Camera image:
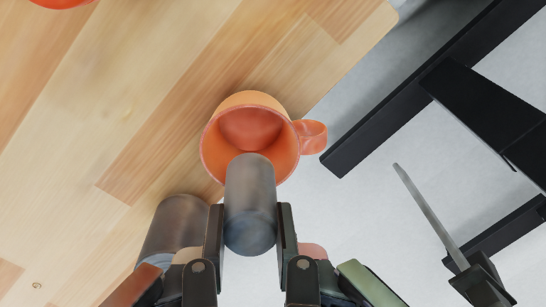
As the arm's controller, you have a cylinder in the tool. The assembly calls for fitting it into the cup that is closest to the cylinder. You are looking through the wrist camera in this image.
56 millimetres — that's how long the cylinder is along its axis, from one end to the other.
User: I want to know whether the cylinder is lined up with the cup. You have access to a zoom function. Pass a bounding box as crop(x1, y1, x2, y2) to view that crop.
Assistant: crop(140, 40, 370, 270)
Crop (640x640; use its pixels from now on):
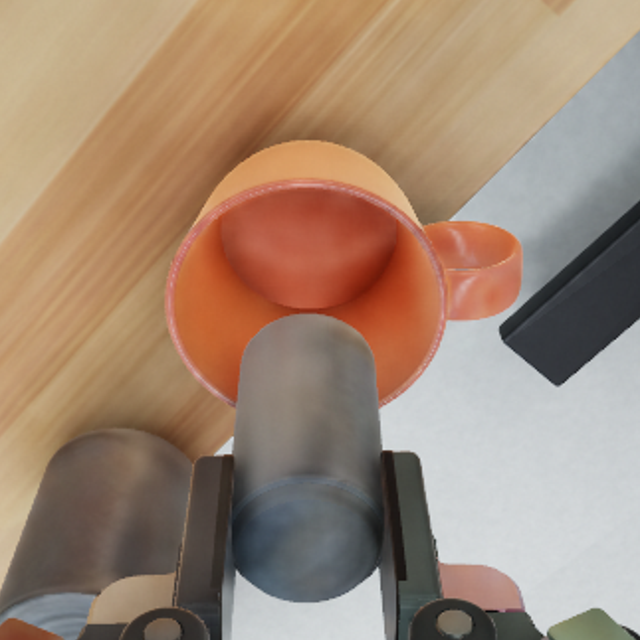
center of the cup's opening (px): [307, 311]
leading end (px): [308, 369]
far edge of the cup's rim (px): [305, 420]
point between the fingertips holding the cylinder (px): [306, 497]
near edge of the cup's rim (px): [309, 188]
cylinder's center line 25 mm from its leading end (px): [307, 442]
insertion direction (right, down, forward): [-0.04, -0.49, 0.87]
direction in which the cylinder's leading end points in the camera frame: [-0.05, -0.51, 0.86]
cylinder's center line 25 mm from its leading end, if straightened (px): [306, 440]
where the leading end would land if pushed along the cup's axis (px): [308, 362]
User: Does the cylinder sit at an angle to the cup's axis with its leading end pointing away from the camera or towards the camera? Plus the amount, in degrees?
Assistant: 1° towards
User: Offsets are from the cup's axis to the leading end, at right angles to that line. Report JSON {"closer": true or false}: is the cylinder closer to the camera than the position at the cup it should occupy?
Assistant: {"closer": false}
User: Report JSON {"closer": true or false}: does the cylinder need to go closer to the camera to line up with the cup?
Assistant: {"closer": true}
